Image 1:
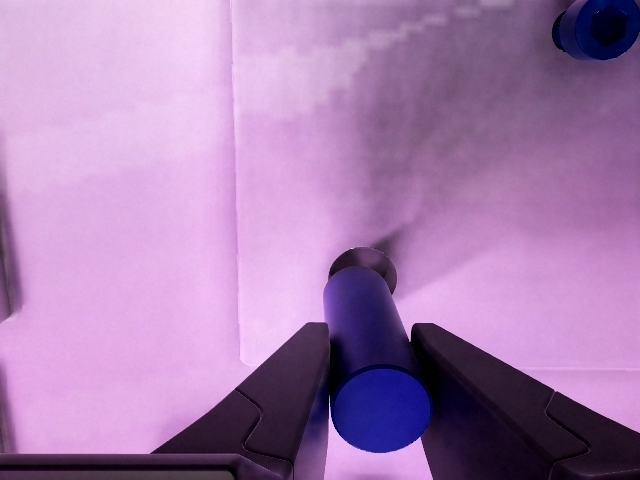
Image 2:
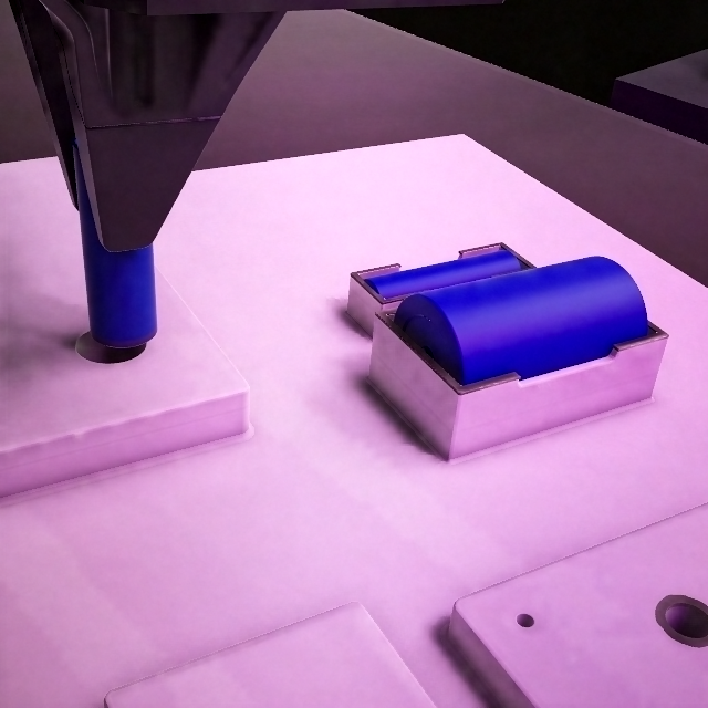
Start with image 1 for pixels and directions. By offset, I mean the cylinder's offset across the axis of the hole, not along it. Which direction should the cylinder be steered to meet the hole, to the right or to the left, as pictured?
It should be steered to the right.

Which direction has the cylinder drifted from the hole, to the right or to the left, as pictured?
It has drifted to the left.

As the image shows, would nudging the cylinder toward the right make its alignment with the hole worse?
No

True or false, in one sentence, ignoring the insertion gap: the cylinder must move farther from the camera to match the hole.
False, it must not move farther from the camera.
